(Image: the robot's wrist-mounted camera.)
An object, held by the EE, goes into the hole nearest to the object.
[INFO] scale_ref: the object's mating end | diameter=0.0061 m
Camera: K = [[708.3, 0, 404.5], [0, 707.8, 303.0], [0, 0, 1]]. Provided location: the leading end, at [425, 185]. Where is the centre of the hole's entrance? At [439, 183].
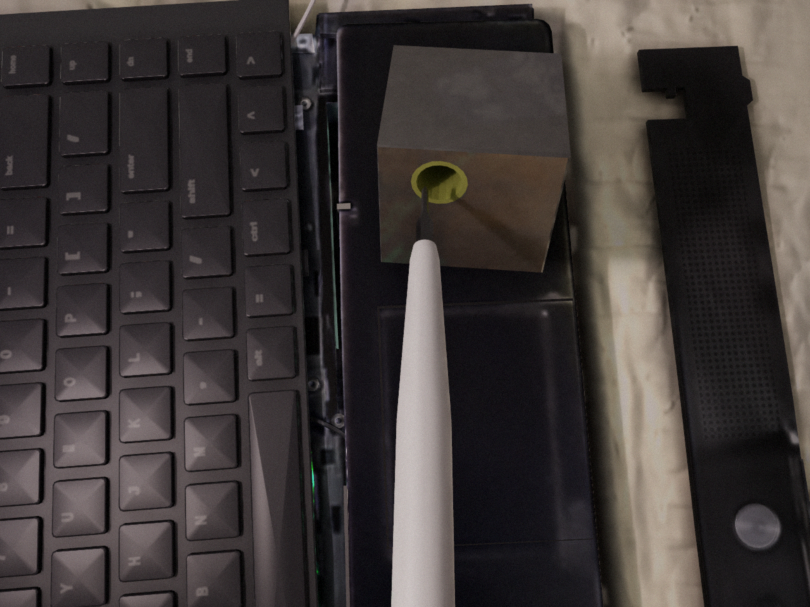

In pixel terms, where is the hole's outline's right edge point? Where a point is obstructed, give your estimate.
[462, 185]

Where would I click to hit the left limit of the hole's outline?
[416, 181]

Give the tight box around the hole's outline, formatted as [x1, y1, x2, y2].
[416, 165, 462, 199]

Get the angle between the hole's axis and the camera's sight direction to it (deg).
42.1

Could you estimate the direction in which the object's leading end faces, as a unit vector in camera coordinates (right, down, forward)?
[0.02, -0.81, 0.58]

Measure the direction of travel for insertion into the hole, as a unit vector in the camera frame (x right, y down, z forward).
[0.08, -0.78, 0.62]

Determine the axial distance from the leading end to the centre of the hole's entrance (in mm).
2.8

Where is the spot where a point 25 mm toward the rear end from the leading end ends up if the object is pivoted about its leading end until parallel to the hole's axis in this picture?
[417, 263]

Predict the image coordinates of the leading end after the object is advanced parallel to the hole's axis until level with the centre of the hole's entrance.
[425, 177]

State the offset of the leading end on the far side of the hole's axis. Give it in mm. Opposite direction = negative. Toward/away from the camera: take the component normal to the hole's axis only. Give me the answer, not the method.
-1.4

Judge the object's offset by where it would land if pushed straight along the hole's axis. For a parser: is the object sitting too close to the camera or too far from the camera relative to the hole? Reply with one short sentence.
It is too close to the camera.

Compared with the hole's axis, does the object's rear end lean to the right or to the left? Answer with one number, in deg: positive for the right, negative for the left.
+3.7

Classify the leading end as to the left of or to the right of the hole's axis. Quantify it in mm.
3.4 mm left

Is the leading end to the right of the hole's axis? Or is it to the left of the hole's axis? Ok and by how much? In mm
3.4 mm left

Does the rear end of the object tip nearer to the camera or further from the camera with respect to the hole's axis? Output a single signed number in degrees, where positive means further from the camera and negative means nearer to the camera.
+2.6
